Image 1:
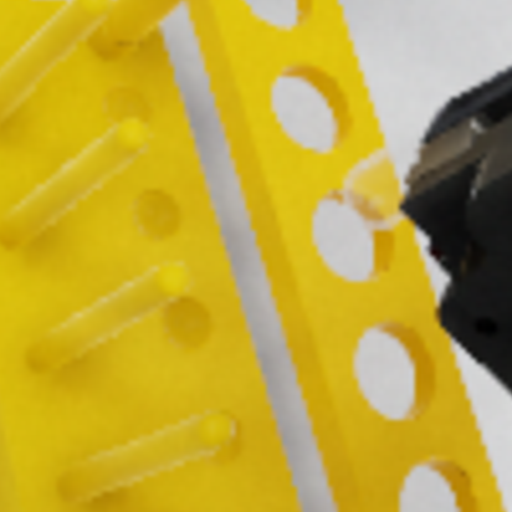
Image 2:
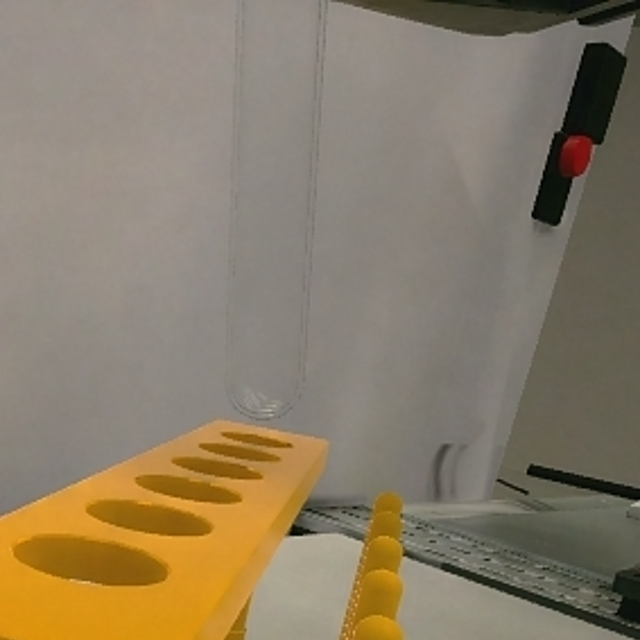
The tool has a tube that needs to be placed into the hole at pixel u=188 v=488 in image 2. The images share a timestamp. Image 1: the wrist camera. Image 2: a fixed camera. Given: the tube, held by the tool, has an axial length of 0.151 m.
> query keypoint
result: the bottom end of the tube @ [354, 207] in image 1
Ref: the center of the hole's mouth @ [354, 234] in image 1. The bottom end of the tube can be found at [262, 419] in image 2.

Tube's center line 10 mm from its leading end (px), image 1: [386, 188]
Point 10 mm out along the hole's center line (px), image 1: [380, 221]
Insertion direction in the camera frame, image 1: [-0.67, 0.37, 0.64]
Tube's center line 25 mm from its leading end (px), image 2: [268, 284]
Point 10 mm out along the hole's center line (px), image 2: [198, 440]
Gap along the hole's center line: 16.7 mm
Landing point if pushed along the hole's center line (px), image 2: [245, 503]
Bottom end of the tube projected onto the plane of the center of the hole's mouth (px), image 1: [309, 232]

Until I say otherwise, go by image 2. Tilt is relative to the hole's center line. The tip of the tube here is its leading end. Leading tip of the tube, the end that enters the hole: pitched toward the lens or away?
Away

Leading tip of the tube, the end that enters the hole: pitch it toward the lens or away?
Toward the lens

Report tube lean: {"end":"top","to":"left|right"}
{"end":"top","to":"left"}

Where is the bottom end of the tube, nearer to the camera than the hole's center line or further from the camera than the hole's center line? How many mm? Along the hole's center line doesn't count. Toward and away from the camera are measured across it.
4.3 mm nearer

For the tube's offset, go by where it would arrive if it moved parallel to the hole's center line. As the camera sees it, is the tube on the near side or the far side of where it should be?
the near side

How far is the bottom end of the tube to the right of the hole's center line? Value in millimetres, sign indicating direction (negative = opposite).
+11.6

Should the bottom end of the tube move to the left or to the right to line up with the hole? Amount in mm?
11.6 mm left

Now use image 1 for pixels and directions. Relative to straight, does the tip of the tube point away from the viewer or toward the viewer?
toward

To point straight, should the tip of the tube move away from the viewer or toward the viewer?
away
